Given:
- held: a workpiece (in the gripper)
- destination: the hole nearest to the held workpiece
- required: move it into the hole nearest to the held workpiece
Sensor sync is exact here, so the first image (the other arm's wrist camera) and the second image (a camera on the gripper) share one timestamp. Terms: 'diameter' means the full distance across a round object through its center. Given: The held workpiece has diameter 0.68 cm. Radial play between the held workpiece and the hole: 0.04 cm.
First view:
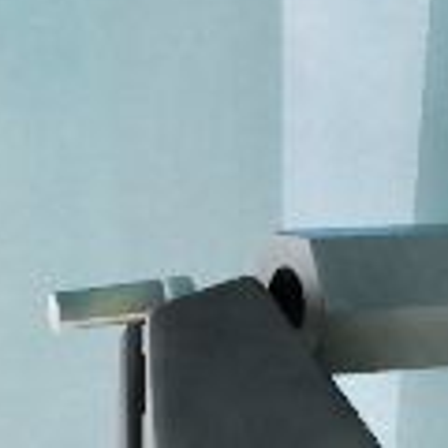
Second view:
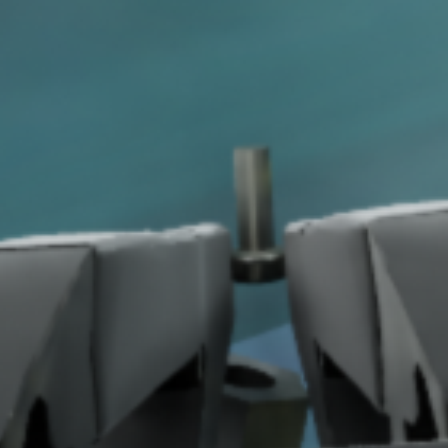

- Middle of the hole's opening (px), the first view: x=285, y=303
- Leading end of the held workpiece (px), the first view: x=192, y=308
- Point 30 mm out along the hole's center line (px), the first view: x=21, y=319
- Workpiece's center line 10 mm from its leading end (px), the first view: x=96, y=320
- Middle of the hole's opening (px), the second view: x=241, y=376
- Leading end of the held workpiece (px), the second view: x=259, y=277
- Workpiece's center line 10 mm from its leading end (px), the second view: x=254, y=186
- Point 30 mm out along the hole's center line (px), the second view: x=295, y=106
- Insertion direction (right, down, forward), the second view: [-0.19, 0.98, -0.02]
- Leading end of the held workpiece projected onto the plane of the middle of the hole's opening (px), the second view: x=239, y=375
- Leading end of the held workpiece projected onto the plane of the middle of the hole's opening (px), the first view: x=284, y=302
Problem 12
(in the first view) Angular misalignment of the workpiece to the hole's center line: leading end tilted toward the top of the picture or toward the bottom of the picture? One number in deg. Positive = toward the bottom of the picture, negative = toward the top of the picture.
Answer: -4
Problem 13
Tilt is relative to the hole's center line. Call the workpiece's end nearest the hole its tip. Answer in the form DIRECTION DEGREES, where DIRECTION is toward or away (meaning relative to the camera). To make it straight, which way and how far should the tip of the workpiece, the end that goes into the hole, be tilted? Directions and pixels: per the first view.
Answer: away 14
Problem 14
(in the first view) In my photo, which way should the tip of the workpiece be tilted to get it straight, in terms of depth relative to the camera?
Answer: Away from the camera
